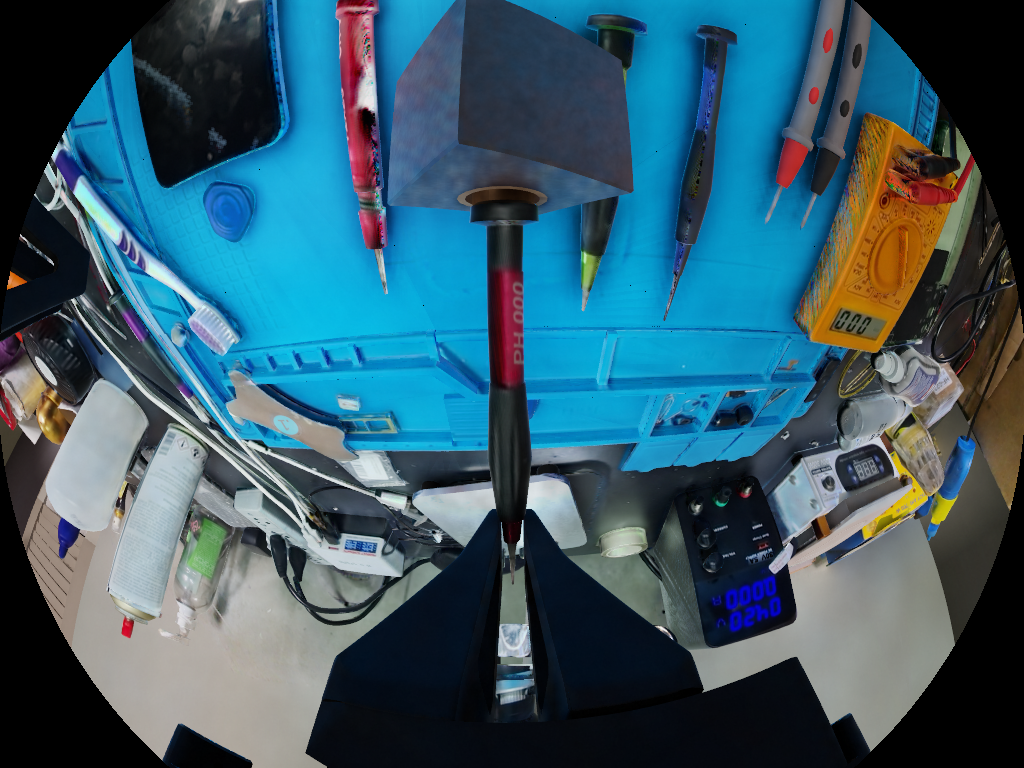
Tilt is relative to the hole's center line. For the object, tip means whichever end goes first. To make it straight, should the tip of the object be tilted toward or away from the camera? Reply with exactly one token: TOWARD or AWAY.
AWAY

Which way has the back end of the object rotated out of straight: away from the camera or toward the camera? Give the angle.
Away from the camera, 8.9°

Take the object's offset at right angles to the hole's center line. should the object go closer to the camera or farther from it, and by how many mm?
farther from the camera, 3.6 mm

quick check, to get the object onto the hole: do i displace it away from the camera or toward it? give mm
away from the camera, 3.6 mm

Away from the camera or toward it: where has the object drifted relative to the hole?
Toward it
